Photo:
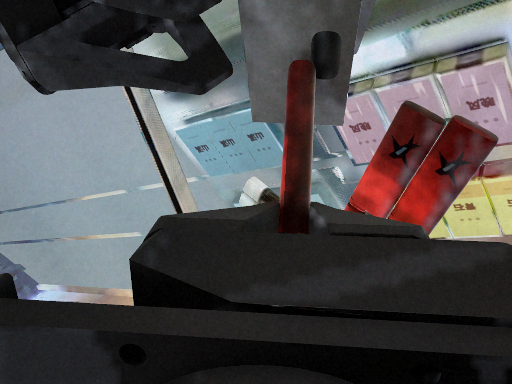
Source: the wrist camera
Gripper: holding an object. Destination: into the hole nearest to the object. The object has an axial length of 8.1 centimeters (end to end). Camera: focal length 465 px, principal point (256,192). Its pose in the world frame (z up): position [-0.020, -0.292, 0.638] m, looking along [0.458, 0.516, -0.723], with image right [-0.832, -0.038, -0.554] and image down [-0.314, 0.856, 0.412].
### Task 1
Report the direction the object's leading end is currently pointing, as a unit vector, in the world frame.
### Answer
[0.38, -0.63, -0.68]
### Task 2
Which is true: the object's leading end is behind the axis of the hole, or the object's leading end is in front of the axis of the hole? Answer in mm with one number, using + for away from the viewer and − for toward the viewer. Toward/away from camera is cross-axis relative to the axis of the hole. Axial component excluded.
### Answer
6.0
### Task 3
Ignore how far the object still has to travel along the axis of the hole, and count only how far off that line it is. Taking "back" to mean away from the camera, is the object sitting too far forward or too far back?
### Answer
too far back
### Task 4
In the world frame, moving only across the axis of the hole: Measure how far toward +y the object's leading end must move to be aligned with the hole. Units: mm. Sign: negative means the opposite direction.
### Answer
-5.6
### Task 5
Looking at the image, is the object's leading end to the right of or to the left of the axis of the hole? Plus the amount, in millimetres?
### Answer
8.3 mm left
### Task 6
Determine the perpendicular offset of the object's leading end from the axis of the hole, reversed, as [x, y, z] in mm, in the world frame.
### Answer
[-8.5, -5.6, -0.9]
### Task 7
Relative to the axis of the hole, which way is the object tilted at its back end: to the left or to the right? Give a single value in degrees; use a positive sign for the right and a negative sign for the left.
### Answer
1
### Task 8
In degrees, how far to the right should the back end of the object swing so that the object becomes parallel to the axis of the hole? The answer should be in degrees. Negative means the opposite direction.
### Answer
-1
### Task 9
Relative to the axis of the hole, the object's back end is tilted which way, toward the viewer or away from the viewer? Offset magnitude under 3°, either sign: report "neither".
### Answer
away
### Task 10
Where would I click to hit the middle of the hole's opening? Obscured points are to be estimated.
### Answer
(325,56)
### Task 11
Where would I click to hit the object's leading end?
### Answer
(302,76)
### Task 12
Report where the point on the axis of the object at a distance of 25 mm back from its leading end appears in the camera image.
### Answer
(298,135)
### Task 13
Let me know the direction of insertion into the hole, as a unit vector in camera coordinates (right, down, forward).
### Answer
[0.11, -0.87, 0.49]
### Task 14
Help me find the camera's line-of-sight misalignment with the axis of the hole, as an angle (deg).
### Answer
44
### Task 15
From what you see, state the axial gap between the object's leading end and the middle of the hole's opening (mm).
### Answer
4.4
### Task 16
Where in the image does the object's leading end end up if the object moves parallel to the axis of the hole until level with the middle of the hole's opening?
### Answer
(302,67)
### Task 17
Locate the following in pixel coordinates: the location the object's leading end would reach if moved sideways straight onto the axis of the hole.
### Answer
(325,65)
